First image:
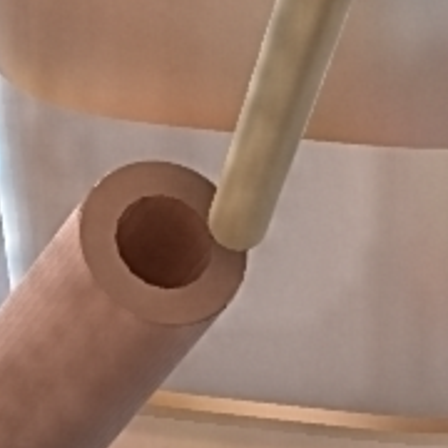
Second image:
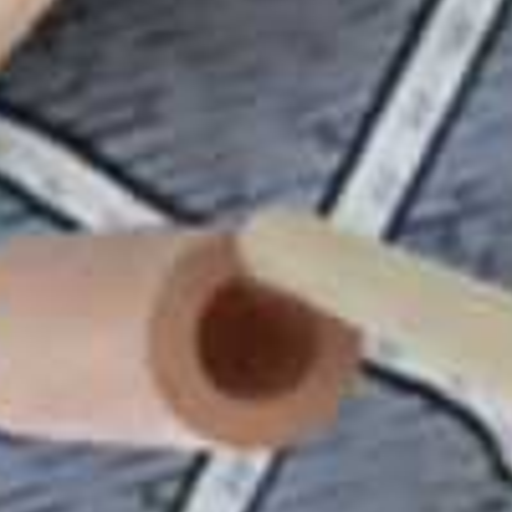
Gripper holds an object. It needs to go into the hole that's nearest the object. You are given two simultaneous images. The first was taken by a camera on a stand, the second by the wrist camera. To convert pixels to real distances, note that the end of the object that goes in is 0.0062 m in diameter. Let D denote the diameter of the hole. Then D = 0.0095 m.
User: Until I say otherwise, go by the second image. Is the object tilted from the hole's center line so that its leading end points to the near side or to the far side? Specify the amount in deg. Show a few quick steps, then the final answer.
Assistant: Leading end at (272, 240)
30 mm back along its center line: (423, 308)
If it were straight, that would be at (455, 232)
The difference has a component of 29.4 px to the near side
At about 13.88 px/mm, that's 29.4 / 13.88 = 2.1 mm
Its tail end leans asin(2.1 / 30) = 4° that way, so its leading end points to the far side
Answer: far side, 4°
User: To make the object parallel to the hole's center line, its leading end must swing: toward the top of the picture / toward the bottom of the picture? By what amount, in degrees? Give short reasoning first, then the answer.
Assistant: Leading end at (272, 240)
30 mm back along its center line: (423, 308)
If it were straight, that would be at (455, 232)
The difference has a component of 75.2 px toward the bottom of the picture
At about 14.96 px/mm, that's 75.2 / 14.96 = 5.0 mm
Its tail end leans asin(5.0 / 30) = 10° that way, so its leading end points toward the top of the picture
Answer: down, 10°
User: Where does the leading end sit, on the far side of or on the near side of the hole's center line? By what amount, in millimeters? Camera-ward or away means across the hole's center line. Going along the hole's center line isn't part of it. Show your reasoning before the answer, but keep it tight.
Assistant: The second image: leading end at (272, 240), hole at (258, 338)
The first image: leading end at (236, 227), hole at (164, 241)
Let g be the gap along the axis, d the offset away from the second image's camera, and s the offset downward in the second image
s ≈ -7.2 mm
In the second image it looks 0.8 mm out along the axis: 0.39 g + 0.92 d + 0.04 s = 0.8
In the first image it looks 5.4 mm out along the axis: 0.49 g - 0.47 d - 0.73 s = 5.4
Solving: g = 1.0 mm, d = 0.8 mm
Answer: far side, 0.8 mm
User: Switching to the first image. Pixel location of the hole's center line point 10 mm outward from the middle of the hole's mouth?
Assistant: (196, 201)
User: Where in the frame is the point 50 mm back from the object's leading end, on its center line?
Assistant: (314, 1)
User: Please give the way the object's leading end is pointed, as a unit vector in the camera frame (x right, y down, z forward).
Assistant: [-0.17, 0.40, 0.90]
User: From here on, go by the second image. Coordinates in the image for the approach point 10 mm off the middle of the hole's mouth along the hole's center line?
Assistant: (314, 339)
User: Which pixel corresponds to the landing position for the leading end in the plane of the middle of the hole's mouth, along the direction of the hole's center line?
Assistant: (267, 241)
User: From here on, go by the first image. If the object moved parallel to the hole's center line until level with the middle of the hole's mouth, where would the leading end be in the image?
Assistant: (233, 230)
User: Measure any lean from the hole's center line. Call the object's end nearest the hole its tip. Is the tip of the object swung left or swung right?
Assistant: It's swung right.
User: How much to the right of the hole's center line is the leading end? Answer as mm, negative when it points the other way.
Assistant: 6.9
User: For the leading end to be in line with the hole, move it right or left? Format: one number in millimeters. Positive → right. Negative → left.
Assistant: -6.9
